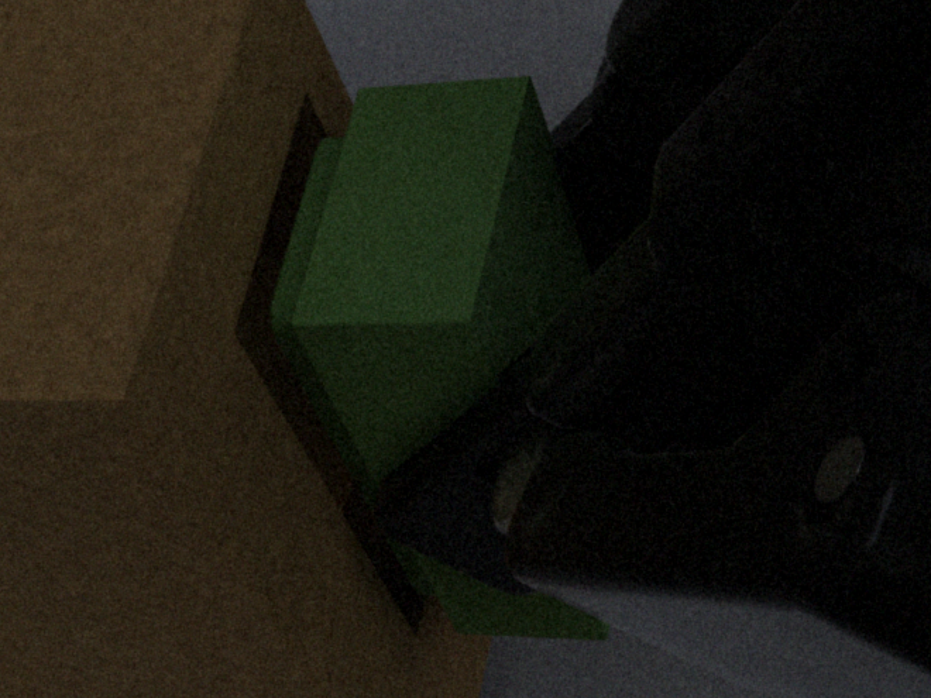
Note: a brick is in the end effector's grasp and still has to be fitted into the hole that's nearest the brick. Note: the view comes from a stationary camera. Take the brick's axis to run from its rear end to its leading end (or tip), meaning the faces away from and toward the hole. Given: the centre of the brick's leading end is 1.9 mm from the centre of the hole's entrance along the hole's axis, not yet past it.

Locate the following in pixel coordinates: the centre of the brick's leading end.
(373, 381)
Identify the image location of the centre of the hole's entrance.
(365, 384)
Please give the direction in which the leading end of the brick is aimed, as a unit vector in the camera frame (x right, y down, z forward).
[-0.90, -0.05, 0.44]
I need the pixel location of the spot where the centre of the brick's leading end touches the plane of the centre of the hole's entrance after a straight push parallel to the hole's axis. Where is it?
(359, 381)
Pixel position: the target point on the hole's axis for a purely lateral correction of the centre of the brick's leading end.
(379, 384)
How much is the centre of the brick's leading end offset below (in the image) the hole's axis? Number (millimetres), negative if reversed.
-0.3
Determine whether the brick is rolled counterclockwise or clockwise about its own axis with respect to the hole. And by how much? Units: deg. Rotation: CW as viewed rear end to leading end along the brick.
0°
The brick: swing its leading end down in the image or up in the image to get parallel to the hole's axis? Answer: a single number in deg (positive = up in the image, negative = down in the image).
0
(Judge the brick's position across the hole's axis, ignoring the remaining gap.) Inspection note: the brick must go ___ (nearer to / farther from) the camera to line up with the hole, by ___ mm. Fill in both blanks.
Farther from, 1.9 mm
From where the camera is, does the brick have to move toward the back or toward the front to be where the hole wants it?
back
